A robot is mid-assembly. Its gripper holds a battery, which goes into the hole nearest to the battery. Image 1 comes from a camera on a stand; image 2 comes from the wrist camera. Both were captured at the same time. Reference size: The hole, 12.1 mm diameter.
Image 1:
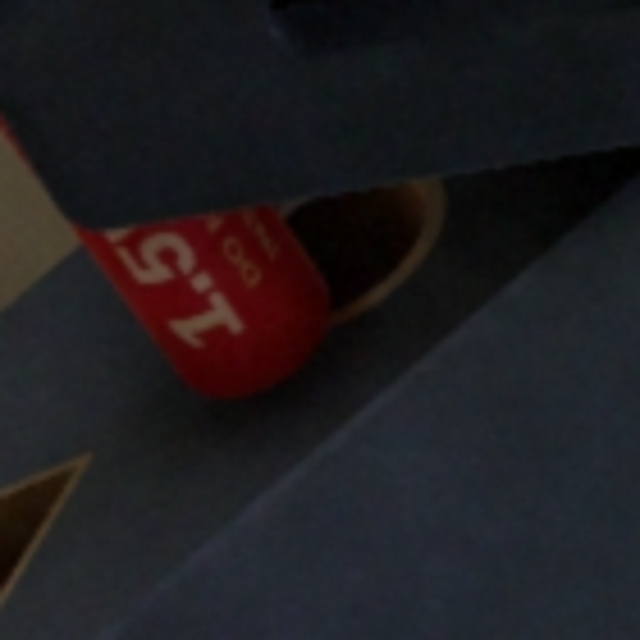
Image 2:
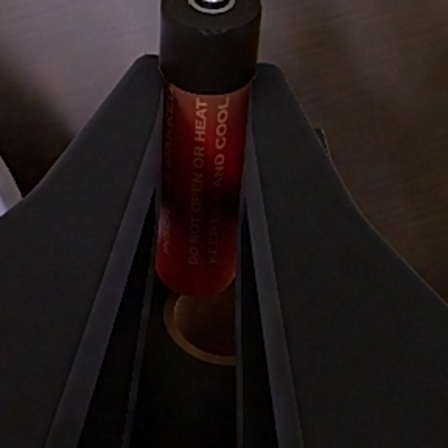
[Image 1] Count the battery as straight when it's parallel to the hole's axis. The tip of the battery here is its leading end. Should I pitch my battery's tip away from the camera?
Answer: No.
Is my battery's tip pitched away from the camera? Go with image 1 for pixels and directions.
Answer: Yes.
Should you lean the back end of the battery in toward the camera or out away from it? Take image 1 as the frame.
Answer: away
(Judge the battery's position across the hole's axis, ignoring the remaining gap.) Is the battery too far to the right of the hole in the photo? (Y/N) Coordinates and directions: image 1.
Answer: N
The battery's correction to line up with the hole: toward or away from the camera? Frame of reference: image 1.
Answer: Away
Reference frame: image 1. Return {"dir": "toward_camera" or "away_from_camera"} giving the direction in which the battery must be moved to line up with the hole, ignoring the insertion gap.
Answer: {"dir": "away_from_camera"}
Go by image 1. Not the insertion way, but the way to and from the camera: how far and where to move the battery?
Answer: 3.9 mm farther from the camera
